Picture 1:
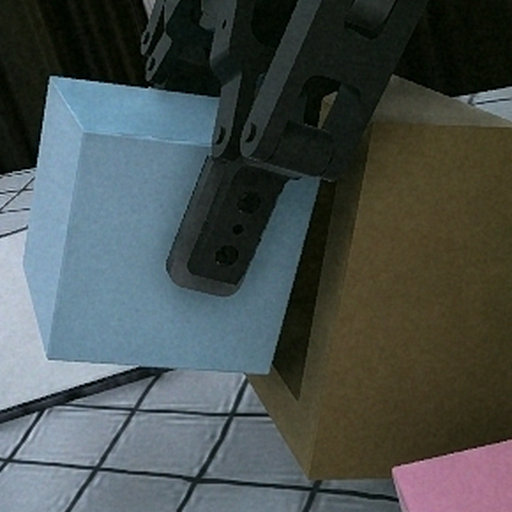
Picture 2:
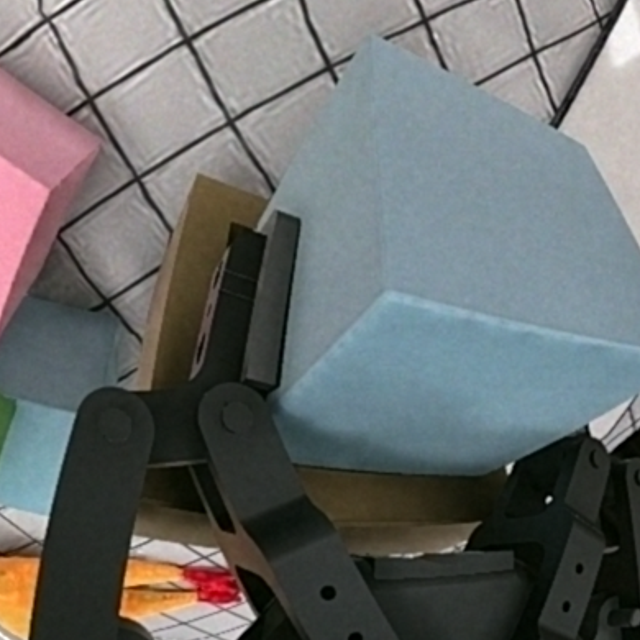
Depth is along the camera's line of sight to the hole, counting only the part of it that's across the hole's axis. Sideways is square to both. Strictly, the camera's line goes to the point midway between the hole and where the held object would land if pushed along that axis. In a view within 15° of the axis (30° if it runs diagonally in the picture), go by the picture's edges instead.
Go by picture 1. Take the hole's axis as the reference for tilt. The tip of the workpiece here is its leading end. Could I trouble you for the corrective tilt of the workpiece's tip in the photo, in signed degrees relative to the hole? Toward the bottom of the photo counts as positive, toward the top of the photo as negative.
-4°

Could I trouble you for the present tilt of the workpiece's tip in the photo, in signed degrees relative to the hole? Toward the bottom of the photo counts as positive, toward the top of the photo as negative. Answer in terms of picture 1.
+4°

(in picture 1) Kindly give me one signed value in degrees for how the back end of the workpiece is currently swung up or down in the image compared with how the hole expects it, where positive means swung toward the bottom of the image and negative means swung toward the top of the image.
-4°

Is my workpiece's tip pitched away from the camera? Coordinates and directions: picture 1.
Yes.

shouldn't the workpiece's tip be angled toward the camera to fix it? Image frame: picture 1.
yes

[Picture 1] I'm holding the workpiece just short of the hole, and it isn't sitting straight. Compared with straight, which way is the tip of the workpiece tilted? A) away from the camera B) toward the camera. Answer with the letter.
A

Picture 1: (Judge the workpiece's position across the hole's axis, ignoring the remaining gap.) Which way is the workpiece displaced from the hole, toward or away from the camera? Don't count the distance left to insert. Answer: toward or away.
away

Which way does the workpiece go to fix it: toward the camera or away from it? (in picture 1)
Toward the camera, 1 mm.

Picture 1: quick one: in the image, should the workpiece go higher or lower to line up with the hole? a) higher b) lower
b

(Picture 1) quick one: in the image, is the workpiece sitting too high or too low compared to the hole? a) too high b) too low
a

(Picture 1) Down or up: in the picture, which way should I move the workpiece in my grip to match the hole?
down

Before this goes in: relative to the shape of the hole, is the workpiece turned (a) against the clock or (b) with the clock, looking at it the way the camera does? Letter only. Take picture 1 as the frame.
b
